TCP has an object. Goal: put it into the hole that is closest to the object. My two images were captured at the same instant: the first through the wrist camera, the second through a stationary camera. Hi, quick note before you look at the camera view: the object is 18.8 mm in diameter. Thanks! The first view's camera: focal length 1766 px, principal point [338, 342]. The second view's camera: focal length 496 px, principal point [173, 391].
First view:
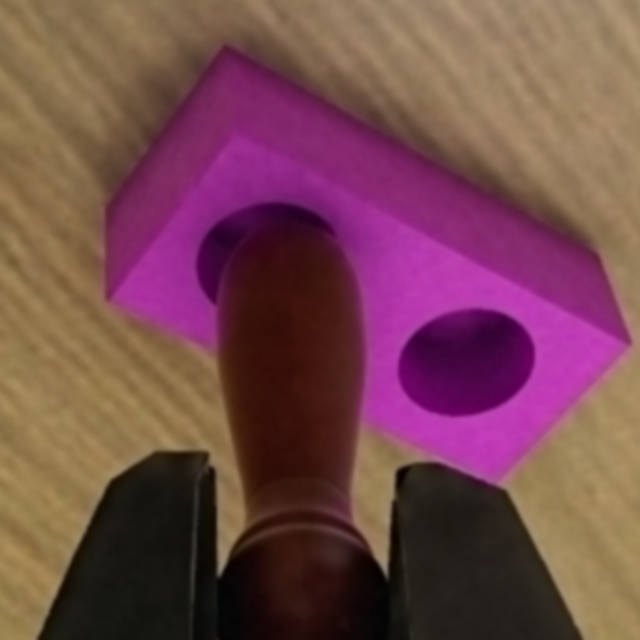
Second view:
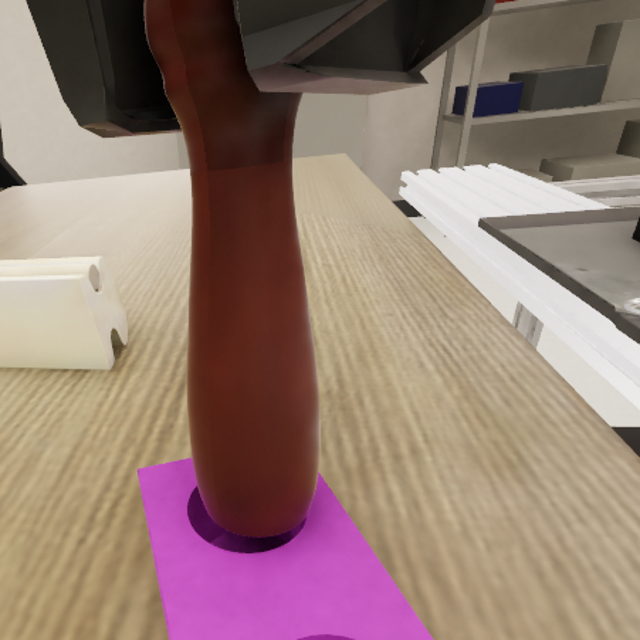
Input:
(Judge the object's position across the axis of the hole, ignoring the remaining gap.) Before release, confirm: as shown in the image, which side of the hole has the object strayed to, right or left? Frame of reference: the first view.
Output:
Right
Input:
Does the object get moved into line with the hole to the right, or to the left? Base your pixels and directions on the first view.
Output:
left
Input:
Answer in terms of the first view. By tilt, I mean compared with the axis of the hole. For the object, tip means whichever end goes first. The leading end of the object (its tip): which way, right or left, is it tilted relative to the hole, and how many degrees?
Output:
Right, 3°
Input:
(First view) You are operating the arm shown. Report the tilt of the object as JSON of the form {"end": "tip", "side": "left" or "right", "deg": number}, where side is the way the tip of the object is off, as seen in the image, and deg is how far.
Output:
{"end": "tip", "side": "right", "deg": 3}
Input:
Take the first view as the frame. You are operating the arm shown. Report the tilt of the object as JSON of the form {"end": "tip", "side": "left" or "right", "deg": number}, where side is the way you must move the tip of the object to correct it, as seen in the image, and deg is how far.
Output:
{"end": "tip", "side": "left", "deg": 3}
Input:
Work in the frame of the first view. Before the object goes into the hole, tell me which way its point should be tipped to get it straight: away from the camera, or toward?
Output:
Toward
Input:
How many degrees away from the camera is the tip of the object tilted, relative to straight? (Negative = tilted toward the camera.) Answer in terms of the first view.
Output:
4°
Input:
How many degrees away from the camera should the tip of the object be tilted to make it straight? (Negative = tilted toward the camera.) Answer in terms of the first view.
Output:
-4°
